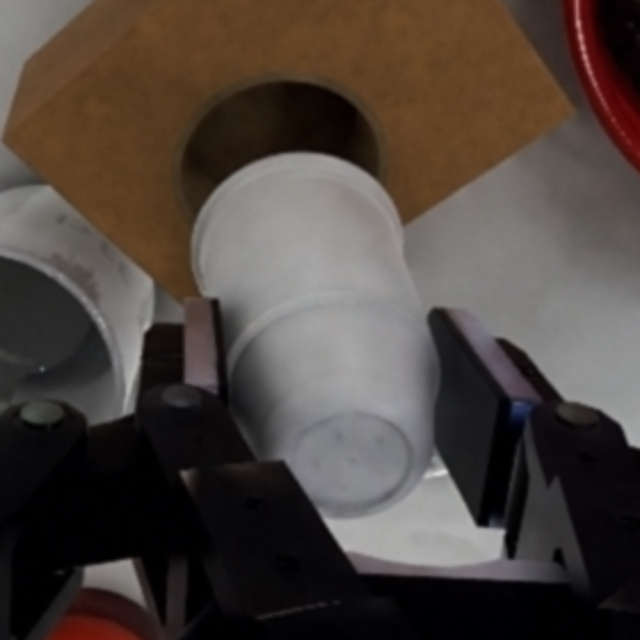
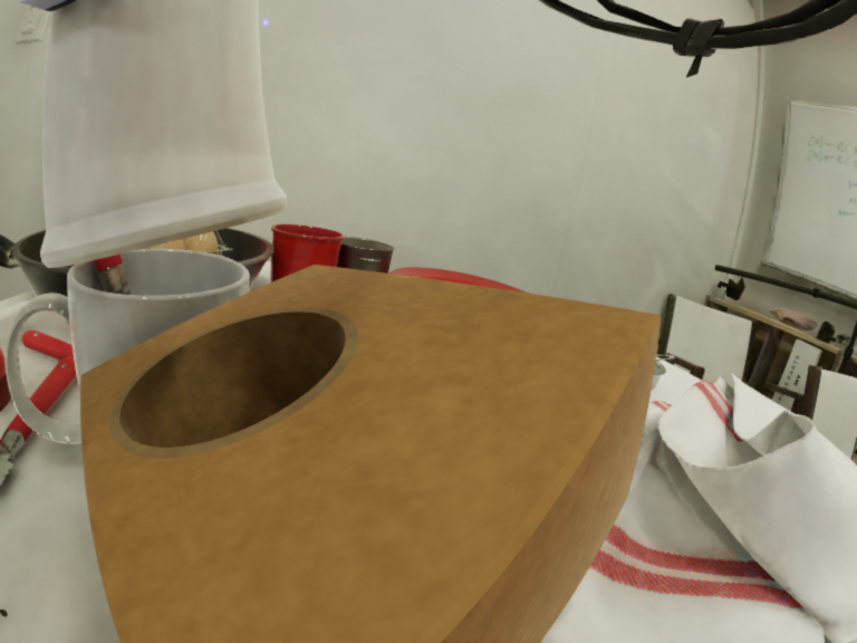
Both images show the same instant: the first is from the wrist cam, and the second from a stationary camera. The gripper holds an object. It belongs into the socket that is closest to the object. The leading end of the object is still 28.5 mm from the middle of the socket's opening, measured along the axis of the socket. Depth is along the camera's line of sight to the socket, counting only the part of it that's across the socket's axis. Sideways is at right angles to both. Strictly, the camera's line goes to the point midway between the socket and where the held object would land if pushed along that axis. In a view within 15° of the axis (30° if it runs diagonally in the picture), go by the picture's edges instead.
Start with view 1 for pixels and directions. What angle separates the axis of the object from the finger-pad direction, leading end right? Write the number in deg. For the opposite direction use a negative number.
0

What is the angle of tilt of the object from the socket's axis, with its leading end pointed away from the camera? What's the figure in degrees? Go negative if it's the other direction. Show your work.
Leading end at (295, 248)
50 mm back along its center line: (328, 379)
If it were straight, that would be at (331, 406)
The difference has a component of 26.0 px towards the camera
At about 4.14 px/mm, that's 26.0 / 4.14 = 6.3 mm
Its rear end leans asin(6.3 / 50) = 7° that way, so its leading end points away from the camera
Final answer: 7

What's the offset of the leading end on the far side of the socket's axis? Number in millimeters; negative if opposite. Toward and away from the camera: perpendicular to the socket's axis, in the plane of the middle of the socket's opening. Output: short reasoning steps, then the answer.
View 1: leading end at (295, 248), socket at (279, 172)
View 2: leading end at (164, 230), socket at (227, 365)
Let g be the gap along the axis, d the offset away from view 1's camera, and s the offset to the right in view 1
s ≈ -0.3 mm
In view 1 it looks 17.2 mm out along the axis: 0.51 g + 0.86 d = 17.2
In view 2 it looks 26.8 mm out along the axis: 0.93 g + 0.09 d - 0.37 s = 26.8
Solving: g = 28.4 mm, d = 3.2 mm
Final answer: 3.2
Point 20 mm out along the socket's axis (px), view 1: (289, 216)
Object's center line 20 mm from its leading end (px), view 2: (152, 120)
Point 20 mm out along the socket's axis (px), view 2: (192, 269)
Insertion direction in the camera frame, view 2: [0.15, 0.90, 0.41]
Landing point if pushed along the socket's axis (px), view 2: (213, 368)
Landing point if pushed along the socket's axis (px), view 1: (280, 183)
